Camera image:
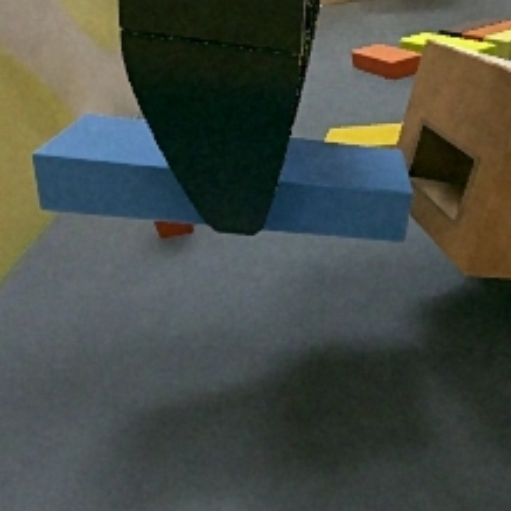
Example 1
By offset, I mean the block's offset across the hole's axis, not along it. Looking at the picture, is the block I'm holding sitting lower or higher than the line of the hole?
lower

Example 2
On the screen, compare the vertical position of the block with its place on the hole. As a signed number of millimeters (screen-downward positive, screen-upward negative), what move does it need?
-7.6 mm

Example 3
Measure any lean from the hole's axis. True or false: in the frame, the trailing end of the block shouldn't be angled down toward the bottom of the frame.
True

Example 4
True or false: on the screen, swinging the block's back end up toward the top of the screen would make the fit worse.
False

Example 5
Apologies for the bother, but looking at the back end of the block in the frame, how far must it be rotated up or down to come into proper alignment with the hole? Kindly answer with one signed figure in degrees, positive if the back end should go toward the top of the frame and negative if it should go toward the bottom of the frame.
+2.4°

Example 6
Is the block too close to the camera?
No.

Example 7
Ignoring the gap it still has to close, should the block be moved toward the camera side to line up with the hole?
Yes

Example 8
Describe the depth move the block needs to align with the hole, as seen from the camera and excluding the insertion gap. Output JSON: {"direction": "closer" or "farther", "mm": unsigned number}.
{"direction": "closer", "mm": 4.9}

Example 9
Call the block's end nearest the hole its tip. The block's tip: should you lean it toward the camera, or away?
away
